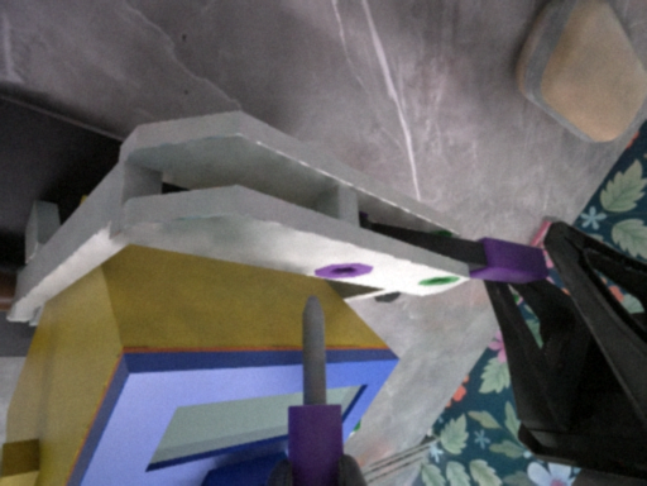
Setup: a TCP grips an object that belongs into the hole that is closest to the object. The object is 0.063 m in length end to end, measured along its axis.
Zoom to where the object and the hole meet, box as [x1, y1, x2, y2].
[210, 190, 420, 400]
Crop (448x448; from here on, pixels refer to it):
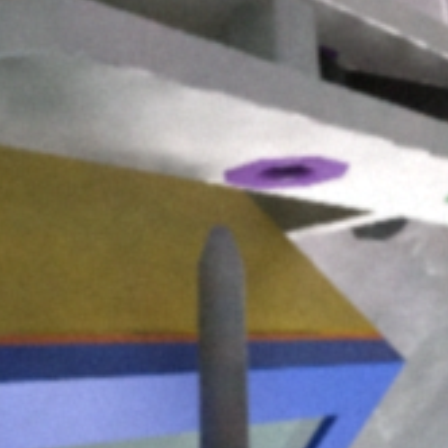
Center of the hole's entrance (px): (285, 173)
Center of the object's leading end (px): (219, 226)
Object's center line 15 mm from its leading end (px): (222, 343)
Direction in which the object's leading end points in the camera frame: [-0.03, -0.91, 0.41]
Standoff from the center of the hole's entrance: 7 mm
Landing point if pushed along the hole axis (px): (216, 173)
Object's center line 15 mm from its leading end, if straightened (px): (225, 344)

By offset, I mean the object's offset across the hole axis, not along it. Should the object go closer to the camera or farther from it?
Farther

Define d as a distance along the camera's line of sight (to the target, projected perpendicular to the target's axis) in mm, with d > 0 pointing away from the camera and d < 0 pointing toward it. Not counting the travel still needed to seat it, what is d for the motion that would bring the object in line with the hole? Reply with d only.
3

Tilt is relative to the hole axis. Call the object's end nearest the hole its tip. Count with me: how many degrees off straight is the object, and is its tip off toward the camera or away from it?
6 degrees, away from the camera.

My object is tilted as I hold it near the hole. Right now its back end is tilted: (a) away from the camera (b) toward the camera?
b

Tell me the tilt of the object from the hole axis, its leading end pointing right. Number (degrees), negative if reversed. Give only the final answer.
1
